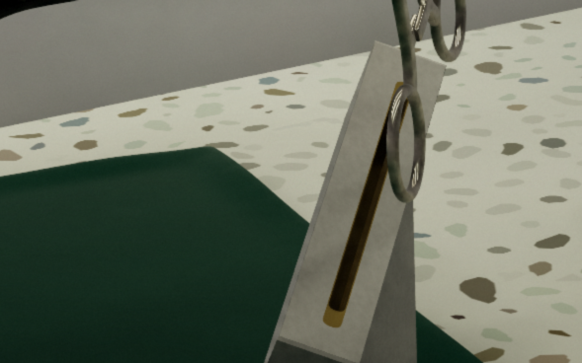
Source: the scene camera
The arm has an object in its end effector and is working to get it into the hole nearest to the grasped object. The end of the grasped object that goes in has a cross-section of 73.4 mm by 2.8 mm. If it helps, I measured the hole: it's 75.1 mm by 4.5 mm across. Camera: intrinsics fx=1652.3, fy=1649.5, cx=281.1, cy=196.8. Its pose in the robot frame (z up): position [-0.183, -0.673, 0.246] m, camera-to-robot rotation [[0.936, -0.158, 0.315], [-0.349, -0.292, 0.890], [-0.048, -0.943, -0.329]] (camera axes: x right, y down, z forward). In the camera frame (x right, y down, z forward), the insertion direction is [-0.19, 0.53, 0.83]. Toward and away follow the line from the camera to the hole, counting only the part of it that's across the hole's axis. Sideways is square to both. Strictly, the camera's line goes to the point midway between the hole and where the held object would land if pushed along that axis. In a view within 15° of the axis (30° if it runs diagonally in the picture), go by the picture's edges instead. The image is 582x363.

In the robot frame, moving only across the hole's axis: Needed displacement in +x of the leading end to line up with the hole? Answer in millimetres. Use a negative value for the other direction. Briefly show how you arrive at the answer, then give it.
Move right ≈ -7.2 mm, along [0.77, -0.49, -0.42]
Move away from the camera ≈ -0.9 mm, along [0.64, 0.58, 0.50]
x: -7.2 × 0.77 + -0.9 × 0.64 = -6.1 mm
Final answer: -6.1

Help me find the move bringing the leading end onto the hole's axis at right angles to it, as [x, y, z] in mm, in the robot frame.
[-6.1, 3.0, 2.5]

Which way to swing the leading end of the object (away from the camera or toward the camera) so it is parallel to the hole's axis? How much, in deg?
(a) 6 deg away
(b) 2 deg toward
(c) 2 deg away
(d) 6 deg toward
c

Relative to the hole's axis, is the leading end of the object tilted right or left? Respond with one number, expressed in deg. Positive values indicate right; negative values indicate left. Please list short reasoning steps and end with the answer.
Leading end at [437, 116]
30 mm back along its center line: [416, 26]
If it were straight, that would be at [471, 44]
The difference has a component of 57.7 px left
At about 4.2 px/mm, that's 57.7 / 4.2 = 13.7 mm
Its rear end leans asin(13.7 / 30) = 27° that way, so its leading end points right
Final answer: 27

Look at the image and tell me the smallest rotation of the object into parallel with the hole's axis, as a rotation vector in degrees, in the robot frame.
[19, 15, 13]

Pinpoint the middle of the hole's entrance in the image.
[370, 198]

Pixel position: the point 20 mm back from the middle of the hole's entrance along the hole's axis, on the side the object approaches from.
[387, 158]

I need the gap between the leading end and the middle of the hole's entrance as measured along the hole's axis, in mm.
43.6 mm

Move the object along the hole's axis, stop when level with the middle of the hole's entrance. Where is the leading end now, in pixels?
[395, 206]
